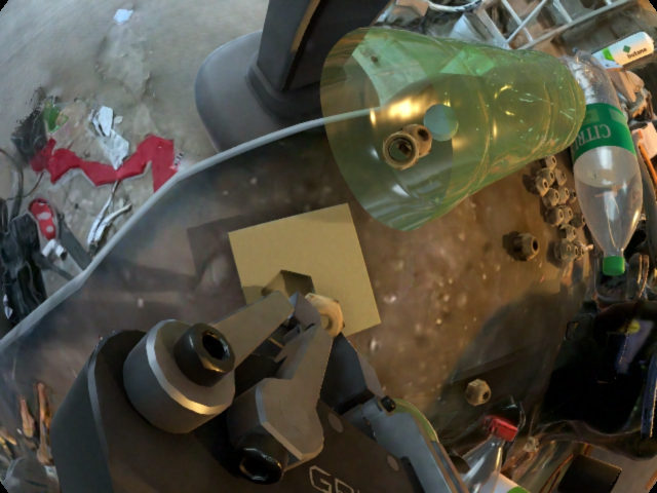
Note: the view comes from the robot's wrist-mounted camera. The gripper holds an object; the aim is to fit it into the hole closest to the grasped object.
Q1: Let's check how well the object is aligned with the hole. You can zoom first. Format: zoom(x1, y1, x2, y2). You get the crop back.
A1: zoom(230, 250, 390, 410)
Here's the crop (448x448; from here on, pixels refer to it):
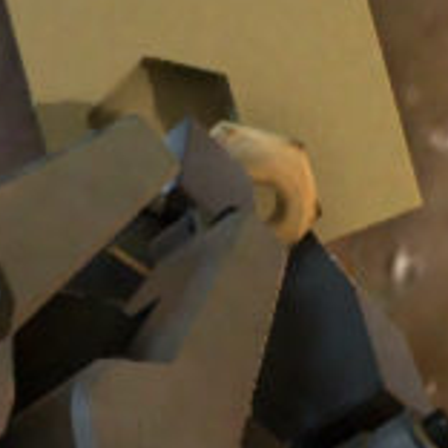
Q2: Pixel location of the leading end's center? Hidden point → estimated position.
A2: (240, 188)
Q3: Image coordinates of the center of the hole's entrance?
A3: (168, 134)
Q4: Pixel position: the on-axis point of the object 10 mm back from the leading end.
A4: (250, 199)
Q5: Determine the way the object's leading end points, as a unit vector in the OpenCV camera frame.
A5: [-0.22, 0.04, 0.97]
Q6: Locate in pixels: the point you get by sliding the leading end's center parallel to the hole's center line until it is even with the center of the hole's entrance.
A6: (231, 181)
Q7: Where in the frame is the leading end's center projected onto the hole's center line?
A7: (173, 139)
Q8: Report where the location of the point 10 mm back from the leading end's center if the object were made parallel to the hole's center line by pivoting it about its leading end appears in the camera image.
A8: (252, 197)
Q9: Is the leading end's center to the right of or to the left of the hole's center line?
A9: right
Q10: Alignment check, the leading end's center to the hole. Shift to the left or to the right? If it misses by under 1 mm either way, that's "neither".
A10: left
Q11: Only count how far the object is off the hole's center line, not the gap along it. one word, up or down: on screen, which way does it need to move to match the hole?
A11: up
